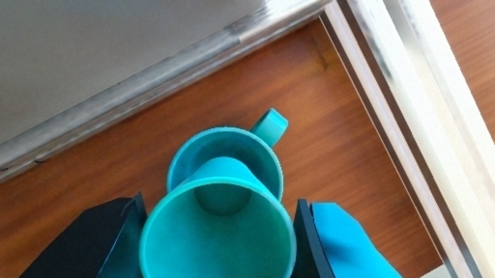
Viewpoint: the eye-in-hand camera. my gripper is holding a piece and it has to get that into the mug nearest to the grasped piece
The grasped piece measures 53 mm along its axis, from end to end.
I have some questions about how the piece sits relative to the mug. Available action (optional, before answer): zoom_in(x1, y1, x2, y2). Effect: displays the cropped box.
zoom_in(120, 80, 310, 270)
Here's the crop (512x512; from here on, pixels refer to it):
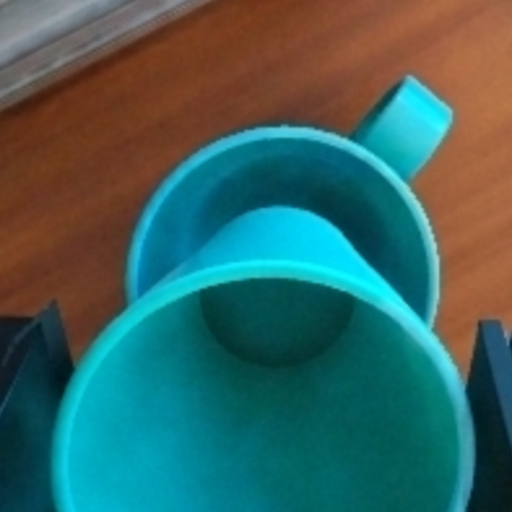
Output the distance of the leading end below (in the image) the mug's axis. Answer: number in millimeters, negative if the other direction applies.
-0.5
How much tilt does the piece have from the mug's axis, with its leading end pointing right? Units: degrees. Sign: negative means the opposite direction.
0
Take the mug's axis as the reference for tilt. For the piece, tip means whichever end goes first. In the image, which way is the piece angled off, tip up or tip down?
Tip up
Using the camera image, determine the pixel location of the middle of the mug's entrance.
[285, 284]
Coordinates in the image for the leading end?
[278, 287]
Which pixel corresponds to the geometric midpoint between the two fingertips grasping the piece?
[273, 375]
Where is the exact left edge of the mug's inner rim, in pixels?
[134, 286]
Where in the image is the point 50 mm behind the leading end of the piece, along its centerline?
[268, 450]
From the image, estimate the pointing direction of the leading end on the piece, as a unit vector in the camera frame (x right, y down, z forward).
[-0.08, -0.14, 0.99]
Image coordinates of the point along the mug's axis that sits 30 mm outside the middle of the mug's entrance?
[281, 338]
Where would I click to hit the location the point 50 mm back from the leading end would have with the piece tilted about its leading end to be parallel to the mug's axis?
[264, 414]
